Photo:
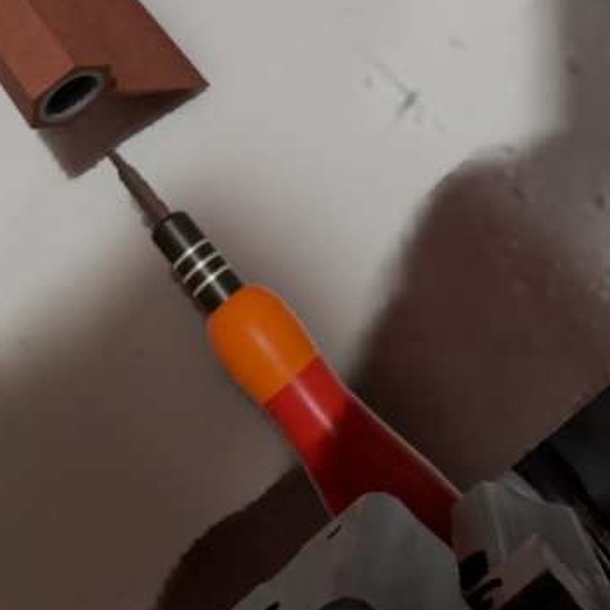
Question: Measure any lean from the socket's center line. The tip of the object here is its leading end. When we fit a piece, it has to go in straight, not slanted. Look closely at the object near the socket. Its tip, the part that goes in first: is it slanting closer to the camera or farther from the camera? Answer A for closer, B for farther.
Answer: A
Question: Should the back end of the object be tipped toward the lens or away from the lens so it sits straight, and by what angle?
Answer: Toward the lens, 5°
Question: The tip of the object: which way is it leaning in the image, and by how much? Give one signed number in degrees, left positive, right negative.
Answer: 2°
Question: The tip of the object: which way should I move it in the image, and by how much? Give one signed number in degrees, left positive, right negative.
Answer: -2°
